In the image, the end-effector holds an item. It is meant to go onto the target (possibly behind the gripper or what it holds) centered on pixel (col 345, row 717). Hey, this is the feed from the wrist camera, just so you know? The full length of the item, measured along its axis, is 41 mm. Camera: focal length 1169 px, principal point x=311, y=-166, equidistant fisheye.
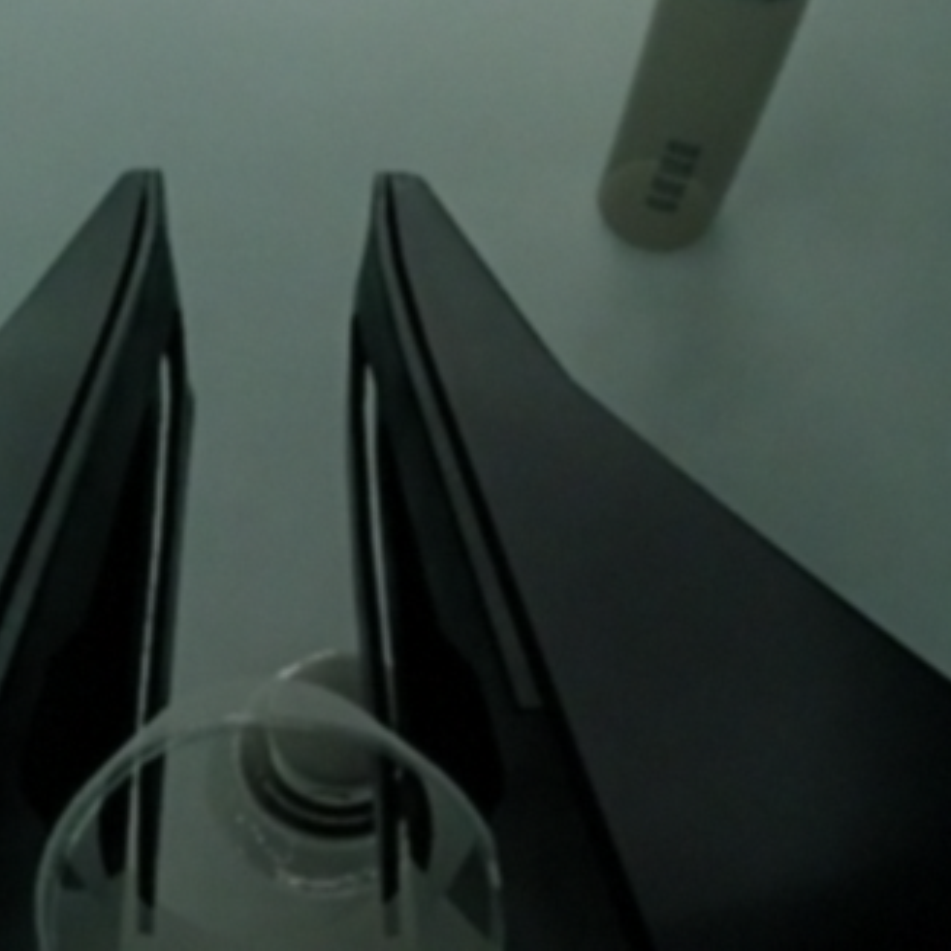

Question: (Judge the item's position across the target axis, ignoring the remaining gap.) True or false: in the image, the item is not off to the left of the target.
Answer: False
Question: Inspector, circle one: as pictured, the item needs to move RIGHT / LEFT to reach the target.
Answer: Right
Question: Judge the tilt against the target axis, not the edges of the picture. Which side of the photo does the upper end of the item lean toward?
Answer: The right.
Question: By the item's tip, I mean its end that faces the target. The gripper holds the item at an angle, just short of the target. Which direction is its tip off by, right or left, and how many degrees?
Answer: Left, 2.3 degrees
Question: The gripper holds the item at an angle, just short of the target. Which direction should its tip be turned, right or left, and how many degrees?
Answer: Right, 2.3 degrees
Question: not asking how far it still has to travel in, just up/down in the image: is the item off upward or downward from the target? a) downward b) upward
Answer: a
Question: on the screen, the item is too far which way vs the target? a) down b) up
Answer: a
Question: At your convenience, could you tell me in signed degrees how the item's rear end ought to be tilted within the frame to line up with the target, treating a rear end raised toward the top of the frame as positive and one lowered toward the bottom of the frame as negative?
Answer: +13.7°
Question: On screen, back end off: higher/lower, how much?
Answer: Lower, 13.7°
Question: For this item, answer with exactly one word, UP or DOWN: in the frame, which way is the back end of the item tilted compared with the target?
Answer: DOWN
